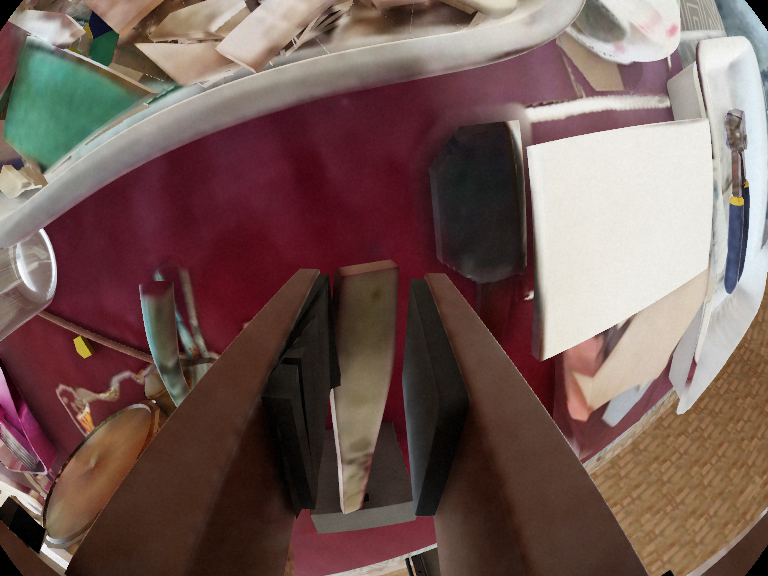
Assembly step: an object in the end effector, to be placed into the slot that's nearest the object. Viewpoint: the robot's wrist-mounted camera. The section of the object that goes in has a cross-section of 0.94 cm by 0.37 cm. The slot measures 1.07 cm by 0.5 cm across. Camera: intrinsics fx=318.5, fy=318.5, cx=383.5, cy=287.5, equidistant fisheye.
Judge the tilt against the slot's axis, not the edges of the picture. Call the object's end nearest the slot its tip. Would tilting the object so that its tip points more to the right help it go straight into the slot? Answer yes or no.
yes

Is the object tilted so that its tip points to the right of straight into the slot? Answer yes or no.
no

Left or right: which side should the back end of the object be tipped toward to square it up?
Left

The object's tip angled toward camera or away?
away

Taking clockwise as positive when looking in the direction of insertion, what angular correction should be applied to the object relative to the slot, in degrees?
17°

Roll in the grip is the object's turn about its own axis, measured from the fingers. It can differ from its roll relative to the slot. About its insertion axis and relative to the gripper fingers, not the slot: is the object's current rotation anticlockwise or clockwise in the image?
anticlockwise

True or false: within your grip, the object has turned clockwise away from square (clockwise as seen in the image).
False

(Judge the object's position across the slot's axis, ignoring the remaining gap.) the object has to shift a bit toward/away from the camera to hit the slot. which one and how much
away, 9.0 mm

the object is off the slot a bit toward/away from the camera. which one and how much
toward, 9.0 mm

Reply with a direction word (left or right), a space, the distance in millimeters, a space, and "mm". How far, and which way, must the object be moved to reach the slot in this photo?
right 3.9 mm

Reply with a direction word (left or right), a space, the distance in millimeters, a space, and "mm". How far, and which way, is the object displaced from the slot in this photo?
left 3.9 mm

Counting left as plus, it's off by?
3.9 mm
